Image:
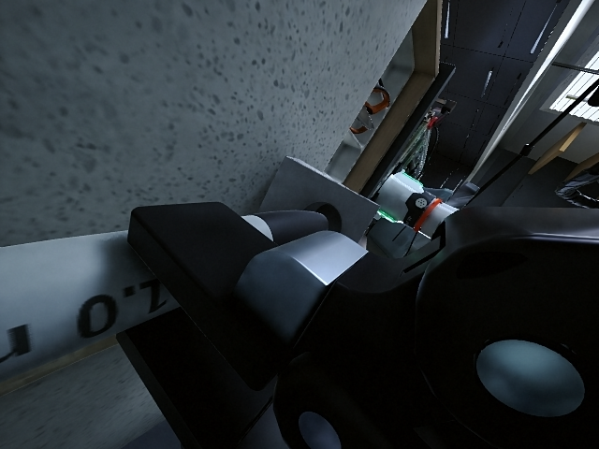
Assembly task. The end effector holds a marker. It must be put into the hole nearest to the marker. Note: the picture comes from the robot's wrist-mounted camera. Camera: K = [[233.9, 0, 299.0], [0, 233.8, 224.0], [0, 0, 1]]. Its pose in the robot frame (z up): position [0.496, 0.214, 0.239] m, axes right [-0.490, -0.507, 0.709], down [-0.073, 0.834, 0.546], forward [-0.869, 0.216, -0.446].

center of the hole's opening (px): (318, 226)
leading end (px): (318, 225)
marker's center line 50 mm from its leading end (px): (254, 243)
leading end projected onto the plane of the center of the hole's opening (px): (318, 225)
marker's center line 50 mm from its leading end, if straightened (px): (285, 236)
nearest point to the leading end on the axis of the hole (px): (317, 226)
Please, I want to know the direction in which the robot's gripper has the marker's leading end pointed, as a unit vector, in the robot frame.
[-0.98, -0.19, -0.07]
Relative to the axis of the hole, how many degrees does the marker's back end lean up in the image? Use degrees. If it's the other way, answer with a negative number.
-4
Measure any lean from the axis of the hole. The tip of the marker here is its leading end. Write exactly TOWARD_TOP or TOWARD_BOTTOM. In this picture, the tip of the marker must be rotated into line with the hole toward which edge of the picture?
TOWARD_BOTTOM
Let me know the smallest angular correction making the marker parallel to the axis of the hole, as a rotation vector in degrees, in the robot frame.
[3, -10, -11]
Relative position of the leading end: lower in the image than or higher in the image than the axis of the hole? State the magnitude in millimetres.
0 mm
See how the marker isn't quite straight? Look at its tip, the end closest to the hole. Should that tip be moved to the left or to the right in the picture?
Left
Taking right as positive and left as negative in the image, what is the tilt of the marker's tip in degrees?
14°
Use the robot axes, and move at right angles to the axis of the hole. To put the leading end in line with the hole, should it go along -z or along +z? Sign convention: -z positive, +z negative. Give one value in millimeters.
0
